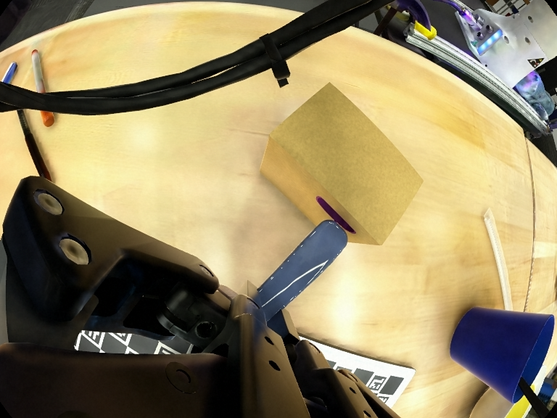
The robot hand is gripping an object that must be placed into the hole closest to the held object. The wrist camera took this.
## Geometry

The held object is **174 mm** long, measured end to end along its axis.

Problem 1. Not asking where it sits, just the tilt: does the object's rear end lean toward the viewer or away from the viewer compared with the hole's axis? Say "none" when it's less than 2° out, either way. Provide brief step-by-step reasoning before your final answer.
If it were straight, the object would be seen about 74° from end-on
It's seen about 84° from end-on
Its rear end leans 84 - 74 = 10° away from the viewer, so its leading end points toward the viewer
So: away

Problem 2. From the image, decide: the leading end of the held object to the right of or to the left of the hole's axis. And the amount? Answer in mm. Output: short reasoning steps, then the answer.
Leading end at (340, 226), hole at (334, 215)
Gap along the axis ≈ 2.3 mm
Pushed straight in, it lands at (343, 222)
Its miss has a component of 11.2 px to the right
Scale that way ≈ 2.04 px/mm
Offset = 11.2 / 2.04 = 5.5 mm
So: right, 5.5 mm

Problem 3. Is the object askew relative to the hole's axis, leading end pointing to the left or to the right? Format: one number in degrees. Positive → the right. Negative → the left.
3
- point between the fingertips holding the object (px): (254, 311)
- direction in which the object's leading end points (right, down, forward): [0.68, -0.73, -0.02]
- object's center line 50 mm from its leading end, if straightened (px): (270, 305)
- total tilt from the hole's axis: 11°
